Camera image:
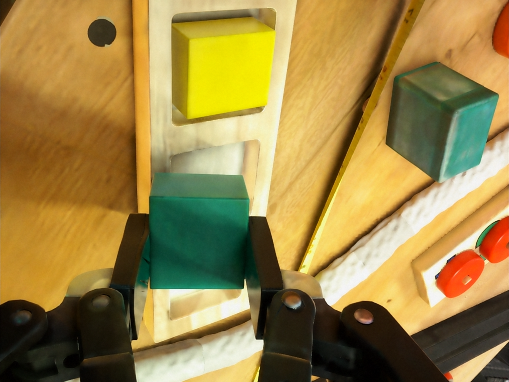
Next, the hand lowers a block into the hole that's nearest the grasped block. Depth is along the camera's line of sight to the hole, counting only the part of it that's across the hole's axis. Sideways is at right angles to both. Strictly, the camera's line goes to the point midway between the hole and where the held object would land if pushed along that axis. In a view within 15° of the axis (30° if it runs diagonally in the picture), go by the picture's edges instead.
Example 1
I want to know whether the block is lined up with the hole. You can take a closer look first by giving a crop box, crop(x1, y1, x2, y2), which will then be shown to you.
crop(60, 90, 320, 350)
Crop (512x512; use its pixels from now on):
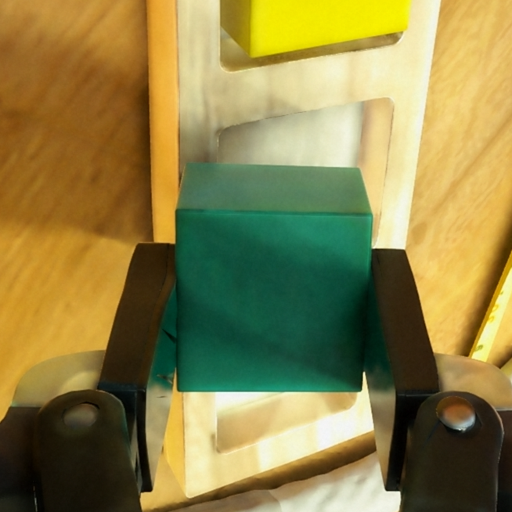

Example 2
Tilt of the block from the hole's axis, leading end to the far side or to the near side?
far side

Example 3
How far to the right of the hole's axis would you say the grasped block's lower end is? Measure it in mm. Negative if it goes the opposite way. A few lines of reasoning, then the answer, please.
Leading end at x=271, y=248, hole at x=304, y=194
Gap along the axis ≈ 13.3 mm
Pushed straight in, it lands at x=243, y=209
Its miss has a component of 57.9 px left
Scale that way ≈ 5.03 px/mm
Offset = 57.9 / 5.03 = 11.5 mm
Answer: -11.5

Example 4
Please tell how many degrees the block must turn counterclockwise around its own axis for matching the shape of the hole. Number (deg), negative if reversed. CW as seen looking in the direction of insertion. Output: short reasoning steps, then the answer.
Across its leading end, its midline runs from x=185, y=247 to x=356, y=250
Matched to the hole, that would run from x=185, y=250 to x=356, y=247
So it's rolled about 2° clockwise
Answer: +2

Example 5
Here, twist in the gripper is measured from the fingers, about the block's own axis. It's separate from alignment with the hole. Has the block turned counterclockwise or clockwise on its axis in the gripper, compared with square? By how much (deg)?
0 degrees

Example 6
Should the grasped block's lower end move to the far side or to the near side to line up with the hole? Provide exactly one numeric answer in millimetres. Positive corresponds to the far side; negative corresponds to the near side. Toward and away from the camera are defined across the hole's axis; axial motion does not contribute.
+6.7

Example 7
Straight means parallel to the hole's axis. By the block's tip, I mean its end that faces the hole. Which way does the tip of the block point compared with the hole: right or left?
Right

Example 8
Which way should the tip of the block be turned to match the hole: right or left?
Left
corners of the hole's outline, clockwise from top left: x=217, y=127, x=396, y=94, x=376, y=249, x=215, y=292
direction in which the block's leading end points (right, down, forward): [-0.11, -0.36, 0.93]
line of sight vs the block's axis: 24 degrees
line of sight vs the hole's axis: 44 degrees
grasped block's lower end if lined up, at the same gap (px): x=334, y=231
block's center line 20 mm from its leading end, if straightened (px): x=319, y=314
